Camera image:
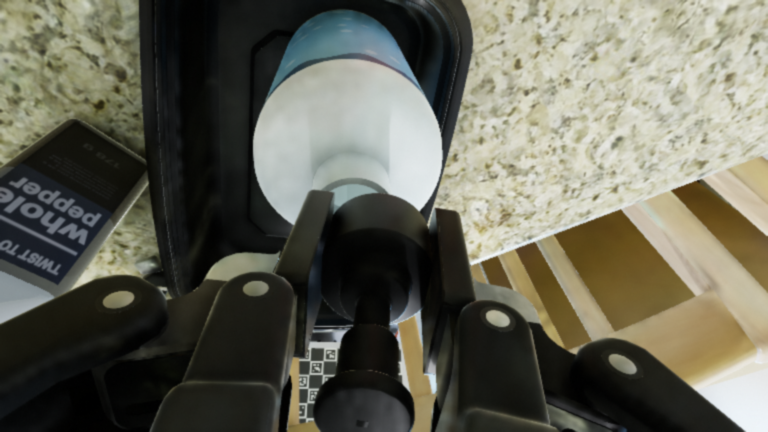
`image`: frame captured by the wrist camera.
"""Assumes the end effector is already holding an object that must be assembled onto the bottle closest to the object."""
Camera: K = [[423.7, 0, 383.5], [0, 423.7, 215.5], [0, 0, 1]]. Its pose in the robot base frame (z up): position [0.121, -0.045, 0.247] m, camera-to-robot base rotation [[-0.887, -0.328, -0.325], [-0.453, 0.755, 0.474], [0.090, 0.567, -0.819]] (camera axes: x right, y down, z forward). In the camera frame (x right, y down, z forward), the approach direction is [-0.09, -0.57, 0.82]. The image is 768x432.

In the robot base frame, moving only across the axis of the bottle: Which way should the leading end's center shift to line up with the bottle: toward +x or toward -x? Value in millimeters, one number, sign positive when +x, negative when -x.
6.7

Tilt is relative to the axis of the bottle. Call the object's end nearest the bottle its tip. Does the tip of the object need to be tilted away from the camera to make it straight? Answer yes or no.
no

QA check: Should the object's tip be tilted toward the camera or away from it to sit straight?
The tip should be tilted 7° toward the camera.

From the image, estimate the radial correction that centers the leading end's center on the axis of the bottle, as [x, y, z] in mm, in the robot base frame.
[6.7, 1.1, 0.0]

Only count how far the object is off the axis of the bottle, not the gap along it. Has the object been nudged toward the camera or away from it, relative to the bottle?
Away from it

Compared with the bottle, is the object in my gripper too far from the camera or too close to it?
It's too far from the camera.

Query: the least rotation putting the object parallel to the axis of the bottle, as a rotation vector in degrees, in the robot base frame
[-3, -9, 0]

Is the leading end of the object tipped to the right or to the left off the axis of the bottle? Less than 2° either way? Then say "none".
right

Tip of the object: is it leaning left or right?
Right.

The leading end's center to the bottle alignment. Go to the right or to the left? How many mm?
left, 6.4 mm

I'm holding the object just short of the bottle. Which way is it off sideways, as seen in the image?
Right.

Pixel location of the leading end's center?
(378, 238)

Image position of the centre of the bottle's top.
(353, 215)

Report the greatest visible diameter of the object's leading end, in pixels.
103 px

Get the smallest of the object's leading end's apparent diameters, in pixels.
88 px

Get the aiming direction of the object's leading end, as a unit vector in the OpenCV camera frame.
[0.03, -0.46, 0.89]

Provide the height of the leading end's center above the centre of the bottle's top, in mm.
8.8 mm

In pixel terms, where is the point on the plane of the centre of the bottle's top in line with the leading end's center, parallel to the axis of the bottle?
(376, 219)

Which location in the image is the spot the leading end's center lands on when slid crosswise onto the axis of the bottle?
(354, 233)
